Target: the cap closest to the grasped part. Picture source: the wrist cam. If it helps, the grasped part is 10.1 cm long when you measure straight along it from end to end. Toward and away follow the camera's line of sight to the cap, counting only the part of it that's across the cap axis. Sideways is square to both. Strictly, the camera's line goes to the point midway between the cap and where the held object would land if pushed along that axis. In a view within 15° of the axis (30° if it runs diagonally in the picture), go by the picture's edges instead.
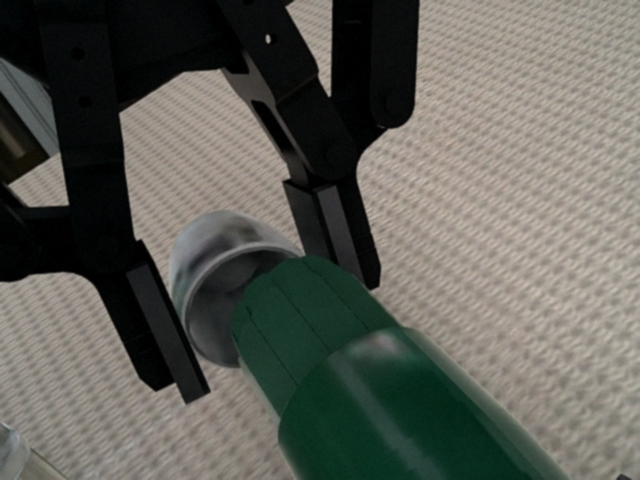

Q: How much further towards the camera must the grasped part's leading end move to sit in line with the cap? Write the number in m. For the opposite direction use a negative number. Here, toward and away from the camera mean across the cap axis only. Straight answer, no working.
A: -0.0098
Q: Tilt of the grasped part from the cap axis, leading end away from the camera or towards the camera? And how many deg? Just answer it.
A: 9 degrees towards
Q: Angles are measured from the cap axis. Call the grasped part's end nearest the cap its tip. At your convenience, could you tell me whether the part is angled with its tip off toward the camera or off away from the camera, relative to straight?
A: Toward
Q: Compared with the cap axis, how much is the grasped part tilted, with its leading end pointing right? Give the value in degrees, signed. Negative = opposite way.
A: -1
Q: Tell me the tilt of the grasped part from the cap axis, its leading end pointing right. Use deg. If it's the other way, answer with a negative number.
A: -1
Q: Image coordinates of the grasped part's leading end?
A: (289, 308)
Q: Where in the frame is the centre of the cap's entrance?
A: (254, 309)
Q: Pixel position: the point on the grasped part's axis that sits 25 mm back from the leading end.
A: (344, 380)
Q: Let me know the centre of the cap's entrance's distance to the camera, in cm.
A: 18.0 cm
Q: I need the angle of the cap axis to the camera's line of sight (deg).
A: 36
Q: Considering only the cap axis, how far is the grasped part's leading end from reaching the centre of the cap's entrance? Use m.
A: 0.0209 m
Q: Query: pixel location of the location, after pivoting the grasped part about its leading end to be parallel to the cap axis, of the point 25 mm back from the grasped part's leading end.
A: (335, 371)
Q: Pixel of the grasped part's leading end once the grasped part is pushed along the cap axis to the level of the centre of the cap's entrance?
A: (259, 267)
